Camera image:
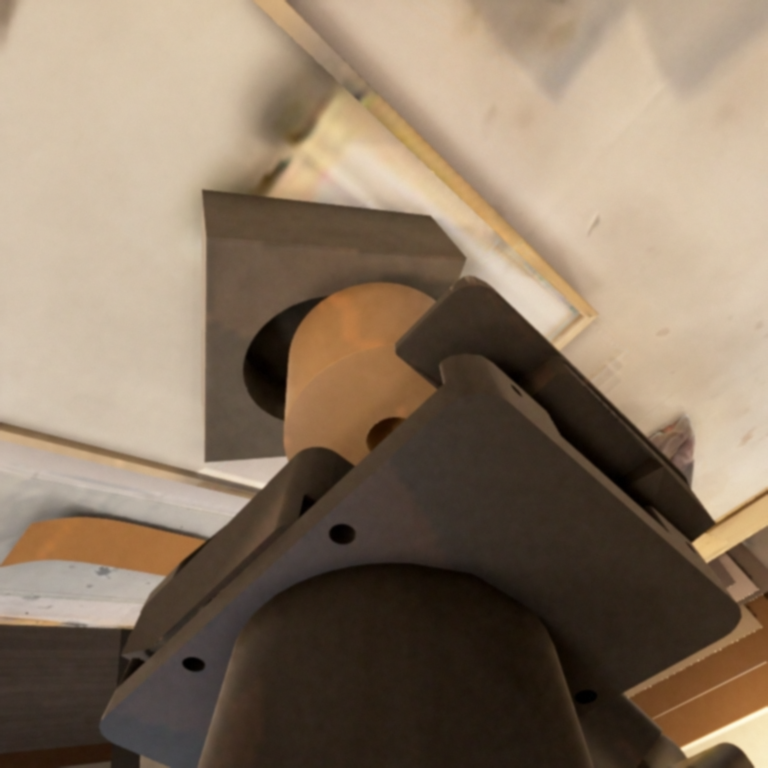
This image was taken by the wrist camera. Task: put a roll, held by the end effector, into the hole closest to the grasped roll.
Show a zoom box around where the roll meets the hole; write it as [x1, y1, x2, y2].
[190, 150, 590, 550]
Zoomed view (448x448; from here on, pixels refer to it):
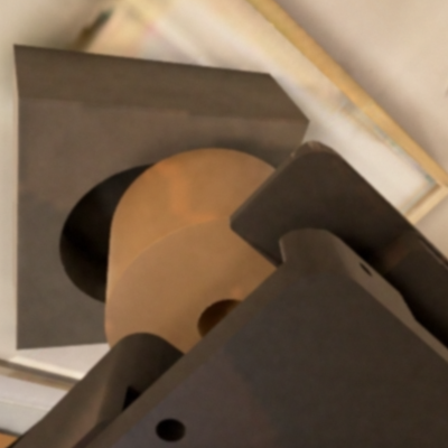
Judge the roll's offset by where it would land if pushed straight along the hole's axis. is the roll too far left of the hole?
no
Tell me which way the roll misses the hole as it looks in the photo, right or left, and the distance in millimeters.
Right, 19 millimeters
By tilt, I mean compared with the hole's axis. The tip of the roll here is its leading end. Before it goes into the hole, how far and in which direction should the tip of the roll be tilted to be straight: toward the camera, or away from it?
12° toward the camera
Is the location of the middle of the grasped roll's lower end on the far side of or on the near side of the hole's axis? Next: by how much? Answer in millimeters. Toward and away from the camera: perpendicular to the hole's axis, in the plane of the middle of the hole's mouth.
Near side, 4 mm
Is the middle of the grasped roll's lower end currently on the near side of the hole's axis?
Yes
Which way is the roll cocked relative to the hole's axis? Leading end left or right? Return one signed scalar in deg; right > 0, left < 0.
7
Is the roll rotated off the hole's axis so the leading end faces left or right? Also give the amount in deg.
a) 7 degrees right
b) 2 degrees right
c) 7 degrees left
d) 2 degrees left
a
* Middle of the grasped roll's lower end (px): [208, 238]
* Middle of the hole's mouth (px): [154, 242]
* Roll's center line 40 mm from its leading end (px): [223, 307]
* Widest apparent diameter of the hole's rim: 186 px
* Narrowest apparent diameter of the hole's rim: 139 px
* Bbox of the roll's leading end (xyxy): [110, 147, 302, 314]
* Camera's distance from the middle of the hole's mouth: 21.2 cm
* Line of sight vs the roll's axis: 31 degrees
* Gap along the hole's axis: 13 mm
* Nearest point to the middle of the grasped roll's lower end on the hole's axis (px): [162, 265]
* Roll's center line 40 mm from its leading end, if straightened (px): [245, 320]
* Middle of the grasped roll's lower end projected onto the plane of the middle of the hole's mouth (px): [198, 216]
